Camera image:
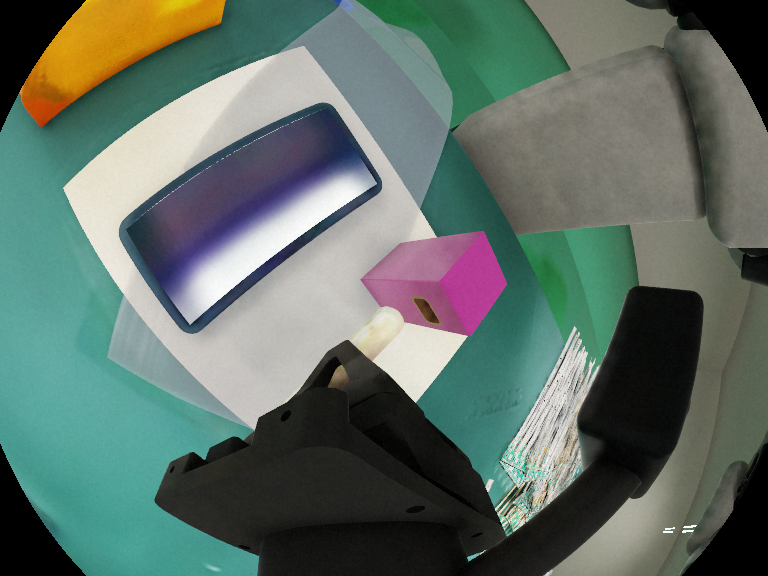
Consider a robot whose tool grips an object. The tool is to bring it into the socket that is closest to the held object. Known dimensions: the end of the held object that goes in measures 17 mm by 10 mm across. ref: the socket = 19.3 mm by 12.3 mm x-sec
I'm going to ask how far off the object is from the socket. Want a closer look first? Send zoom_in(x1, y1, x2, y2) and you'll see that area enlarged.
zoom_in(280, 230, 440, 390)
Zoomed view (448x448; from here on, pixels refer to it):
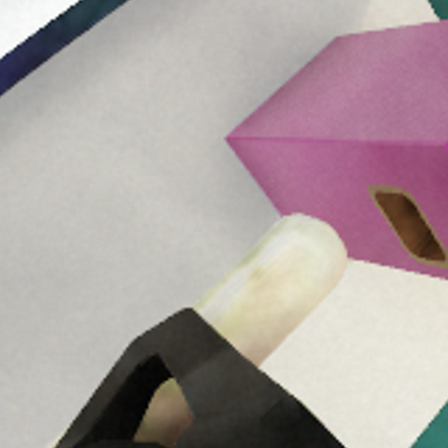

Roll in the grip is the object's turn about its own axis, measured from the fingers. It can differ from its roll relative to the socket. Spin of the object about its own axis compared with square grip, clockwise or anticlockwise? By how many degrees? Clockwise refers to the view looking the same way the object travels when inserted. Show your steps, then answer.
Across its leading end, its midline runs from (317, 212) to (342, 250)
Square in the fingers, that would run from (315, 211) to (343, 251)
So it's rolled about 7° clockwise
Final answer: clockwise, 7°

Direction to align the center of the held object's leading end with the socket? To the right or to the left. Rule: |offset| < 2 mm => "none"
right

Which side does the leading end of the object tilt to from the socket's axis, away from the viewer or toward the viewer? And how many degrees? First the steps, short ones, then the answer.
If it were straight, the object would be seen about 69° from end-on
It's seen about 73° from end-on
Its back end leans 73 - 69 = 4° away from the viewer, so its leading end points toward the viewer
Final answer: toward, 4°

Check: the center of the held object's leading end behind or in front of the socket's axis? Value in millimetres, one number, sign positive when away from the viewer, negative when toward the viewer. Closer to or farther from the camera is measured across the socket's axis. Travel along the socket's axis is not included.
-0.2

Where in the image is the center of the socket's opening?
(410, 227)

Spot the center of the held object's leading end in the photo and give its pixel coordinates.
(329, 231)

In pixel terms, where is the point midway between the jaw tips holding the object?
(194, 359)

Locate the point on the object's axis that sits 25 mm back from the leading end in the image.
(242, 319)

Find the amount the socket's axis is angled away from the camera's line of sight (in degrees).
65°

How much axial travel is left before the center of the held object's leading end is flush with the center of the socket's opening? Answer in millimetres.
13.0 mm

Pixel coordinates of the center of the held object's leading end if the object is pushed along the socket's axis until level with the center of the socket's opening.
(369, 189)

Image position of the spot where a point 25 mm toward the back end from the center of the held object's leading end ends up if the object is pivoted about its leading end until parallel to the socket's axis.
(245, 319)
